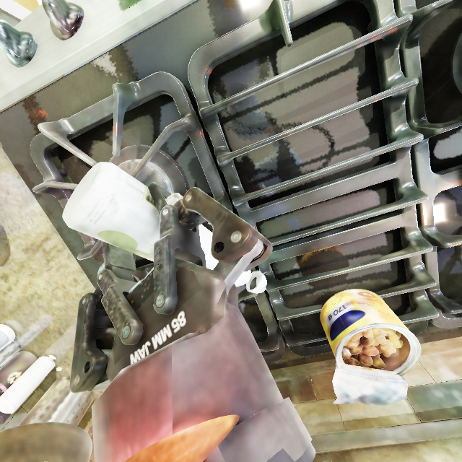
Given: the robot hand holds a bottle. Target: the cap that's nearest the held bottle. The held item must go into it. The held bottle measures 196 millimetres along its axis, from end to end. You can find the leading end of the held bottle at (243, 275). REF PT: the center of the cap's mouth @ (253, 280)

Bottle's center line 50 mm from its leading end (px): (218, 262)

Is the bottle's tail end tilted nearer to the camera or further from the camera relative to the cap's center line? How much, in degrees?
Nearer, 19°

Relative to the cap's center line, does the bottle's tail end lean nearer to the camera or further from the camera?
Nearer
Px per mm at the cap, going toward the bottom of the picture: 0.7
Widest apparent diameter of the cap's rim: 20 px
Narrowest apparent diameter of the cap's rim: 12 px

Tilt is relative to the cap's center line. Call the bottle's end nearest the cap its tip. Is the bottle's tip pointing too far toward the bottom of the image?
No

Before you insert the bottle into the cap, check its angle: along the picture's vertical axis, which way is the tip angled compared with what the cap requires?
Up
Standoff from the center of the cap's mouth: 26.2 mm
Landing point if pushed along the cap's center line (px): (257, 284)
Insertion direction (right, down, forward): [0.75, 0.53, 0.40]
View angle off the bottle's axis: 39°
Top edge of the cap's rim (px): (258, 271)

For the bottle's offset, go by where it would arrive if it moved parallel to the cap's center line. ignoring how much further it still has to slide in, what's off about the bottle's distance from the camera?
it's too close
